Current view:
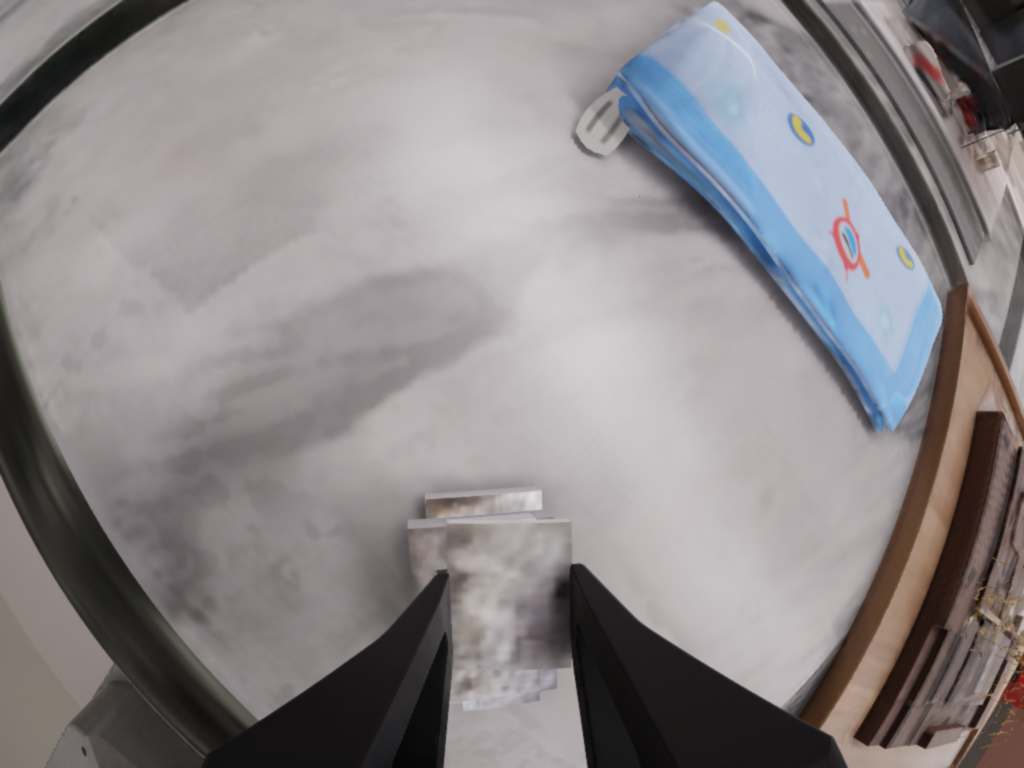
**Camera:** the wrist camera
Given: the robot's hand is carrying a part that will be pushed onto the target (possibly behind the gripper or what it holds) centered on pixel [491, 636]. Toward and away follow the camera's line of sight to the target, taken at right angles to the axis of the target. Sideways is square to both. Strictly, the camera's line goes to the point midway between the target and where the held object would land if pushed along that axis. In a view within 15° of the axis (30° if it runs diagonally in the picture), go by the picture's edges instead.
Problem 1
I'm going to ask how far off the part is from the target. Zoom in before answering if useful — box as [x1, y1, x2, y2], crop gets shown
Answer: [310, 208, 870, 768]
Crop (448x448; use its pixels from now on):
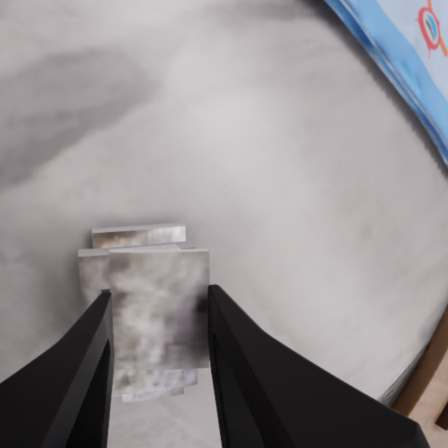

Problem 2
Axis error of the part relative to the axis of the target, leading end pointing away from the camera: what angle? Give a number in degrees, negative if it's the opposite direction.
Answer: 13

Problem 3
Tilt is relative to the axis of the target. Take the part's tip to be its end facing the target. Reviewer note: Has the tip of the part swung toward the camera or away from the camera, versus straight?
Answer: The tip has swung 13° away from the camera.
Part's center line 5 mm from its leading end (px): (160, 310)

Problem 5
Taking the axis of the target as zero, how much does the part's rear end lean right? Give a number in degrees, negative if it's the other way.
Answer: -8

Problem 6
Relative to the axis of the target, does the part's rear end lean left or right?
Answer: Left

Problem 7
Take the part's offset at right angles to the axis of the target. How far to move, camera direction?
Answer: 26 mm away from the camera.

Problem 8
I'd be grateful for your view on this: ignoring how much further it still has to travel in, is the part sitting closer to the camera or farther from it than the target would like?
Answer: closer
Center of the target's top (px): (145, 343)
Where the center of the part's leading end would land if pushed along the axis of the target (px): (145, 280)
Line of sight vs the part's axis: 15°

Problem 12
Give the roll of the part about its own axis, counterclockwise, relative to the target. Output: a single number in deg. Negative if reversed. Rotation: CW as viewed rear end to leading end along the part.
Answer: -3

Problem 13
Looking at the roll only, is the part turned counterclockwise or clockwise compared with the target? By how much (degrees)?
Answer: 3° clockwise
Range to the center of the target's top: 15.9 cm
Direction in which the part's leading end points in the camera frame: [0.00, 0.19, 0.98]
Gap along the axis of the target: 26 mm
